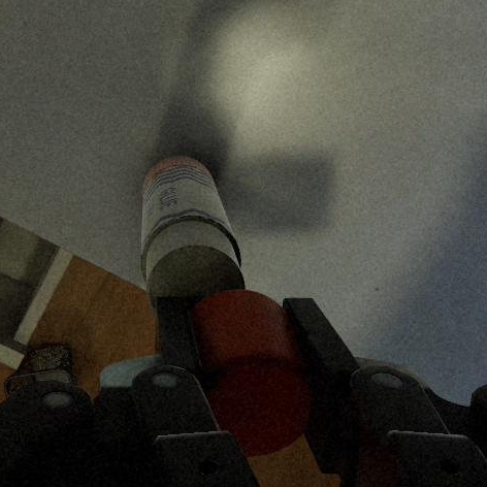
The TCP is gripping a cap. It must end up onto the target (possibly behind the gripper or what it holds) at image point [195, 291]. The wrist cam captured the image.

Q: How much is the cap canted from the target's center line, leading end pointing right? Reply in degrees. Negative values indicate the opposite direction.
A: -1

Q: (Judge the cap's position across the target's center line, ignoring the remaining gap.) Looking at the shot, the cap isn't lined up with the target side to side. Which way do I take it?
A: Left

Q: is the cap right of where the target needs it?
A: yes

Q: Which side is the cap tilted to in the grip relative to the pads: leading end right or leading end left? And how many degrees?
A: 1 degree left

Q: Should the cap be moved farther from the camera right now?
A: No

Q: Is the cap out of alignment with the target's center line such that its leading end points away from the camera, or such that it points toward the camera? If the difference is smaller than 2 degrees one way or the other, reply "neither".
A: Toward

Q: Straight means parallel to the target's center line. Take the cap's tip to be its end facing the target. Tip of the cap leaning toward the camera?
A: Yes

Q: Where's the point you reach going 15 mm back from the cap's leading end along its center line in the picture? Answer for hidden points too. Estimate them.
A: (245, 379)

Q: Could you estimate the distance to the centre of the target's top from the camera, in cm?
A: 16.8 cm

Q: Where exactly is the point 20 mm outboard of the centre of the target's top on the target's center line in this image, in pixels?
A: (201, 328)

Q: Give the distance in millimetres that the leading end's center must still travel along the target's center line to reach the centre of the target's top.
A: 5 mm

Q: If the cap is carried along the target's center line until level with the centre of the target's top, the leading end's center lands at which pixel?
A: (232, 329)
